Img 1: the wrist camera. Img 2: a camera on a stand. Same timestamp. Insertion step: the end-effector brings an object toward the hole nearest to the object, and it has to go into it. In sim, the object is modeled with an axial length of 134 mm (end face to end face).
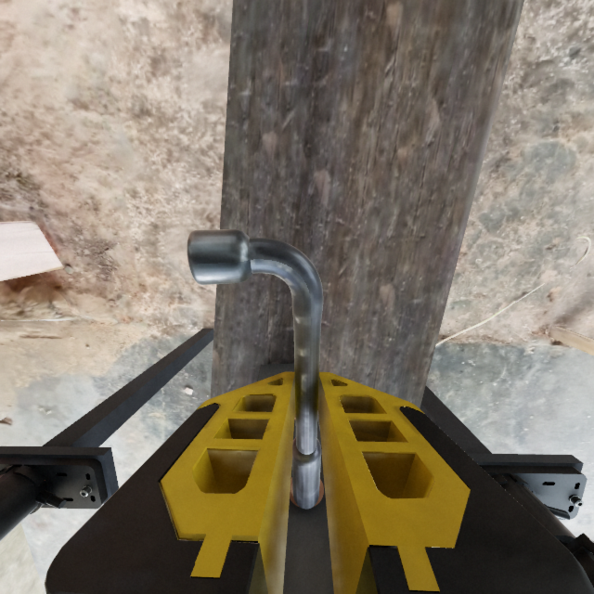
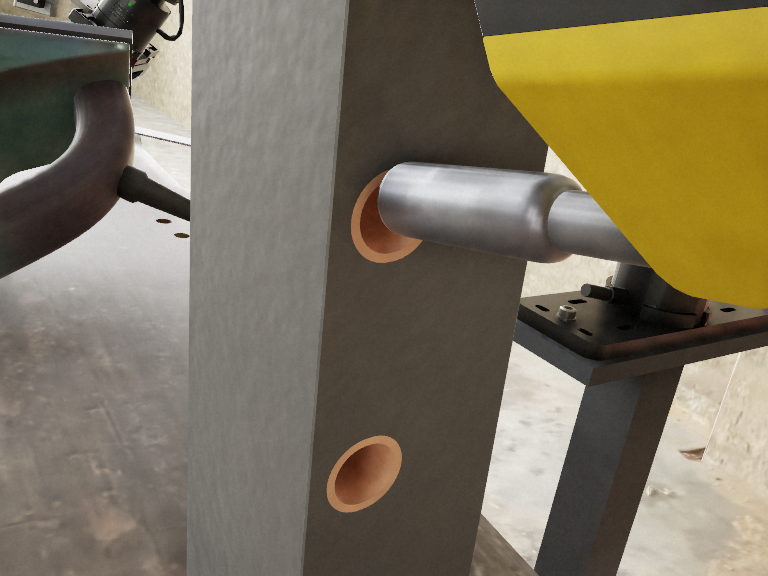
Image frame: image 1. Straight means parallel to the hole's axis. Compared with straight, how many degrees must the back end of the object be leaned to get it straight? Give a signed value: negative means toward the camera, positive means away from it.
+13°
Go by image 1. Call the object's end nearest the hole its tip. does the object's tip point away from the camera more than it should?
yes
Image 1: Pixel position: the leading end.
[306, 493]
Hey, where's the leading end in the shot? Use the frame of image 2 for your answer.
[404, 198]
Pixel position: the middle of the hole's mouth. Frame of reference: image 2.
[394, 215]
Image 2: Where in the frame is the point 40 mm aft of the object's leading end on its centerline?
[573, 220]
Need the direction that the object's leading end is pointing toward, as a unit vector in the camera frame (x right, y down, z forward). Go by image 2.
[-0.61, -0.17, 0.77]
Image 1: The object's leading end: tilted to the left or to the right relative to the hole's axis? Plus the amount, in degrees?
right, 1°
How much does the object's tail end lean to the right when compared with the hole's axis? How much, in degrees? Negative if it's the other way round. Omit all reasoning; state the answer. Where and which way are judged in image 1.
-1
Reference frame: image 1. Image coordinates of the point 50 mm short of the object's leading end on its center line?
[304, 428]
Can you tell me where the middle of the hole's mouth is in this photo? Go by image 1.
[305, 488]
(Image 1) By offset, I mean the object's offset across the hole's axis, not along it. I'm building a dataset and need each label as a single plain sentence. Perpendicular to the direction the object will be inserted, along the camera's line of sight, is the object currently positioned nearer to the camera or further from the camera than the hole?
It is positioned nearer to the camera.
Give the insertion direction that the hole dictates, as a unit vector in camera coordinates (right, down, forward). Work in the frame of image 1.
[0.01, 0.98, 0.18]
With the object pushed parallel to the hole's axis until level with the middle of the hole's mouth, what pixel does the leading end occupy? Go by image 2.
[397, 195]
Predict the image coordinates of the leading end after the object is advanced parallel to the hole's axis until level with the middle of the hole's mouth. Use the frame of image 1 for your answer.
[306, 496]
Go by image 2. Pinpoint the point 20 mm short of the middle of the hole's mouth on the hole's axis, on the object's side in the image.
[462, 252]
